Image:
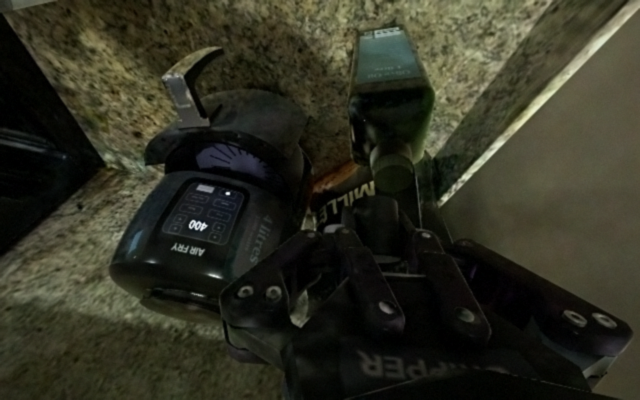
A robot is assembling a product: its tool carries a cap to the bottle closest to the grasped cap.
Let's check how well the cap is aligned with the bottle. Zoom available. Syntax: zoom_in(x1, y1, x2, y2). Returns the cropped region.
zoom_in(260, 90, 430, 260)
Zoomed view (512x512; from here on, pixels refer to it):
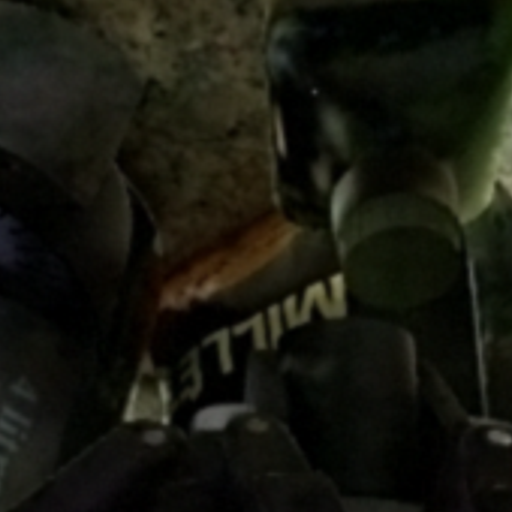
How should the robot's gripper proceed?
Swing the cap's tail end 18° to the near side, pivoting on its leading end. Move the cap 14.1 mm right and 2.8 mm to the near side. Then slide it straight on.
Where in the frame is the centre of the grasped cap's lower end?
(343, 345)
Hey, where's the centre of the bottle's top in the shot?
(400, 269)
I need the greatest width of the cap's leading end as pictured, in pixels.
137
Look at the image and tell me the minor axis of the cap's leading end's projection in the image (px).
52
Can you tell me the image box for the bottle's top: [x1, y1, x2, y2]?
[342, 225, 460, 308]
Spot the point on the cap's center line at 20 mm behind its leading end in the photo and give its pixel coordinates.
(345, 429)
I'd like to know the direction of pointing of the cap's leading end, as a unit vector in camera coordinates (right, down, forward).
[0.06, -0.91, 0.40]
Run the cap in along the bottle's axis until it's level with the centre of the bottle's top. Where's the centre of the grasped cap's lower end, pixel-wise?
(341, 282)
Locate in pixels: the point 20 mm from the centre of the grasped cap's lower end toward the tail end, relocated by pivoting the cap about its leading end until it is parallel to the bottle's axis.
(344, 416)
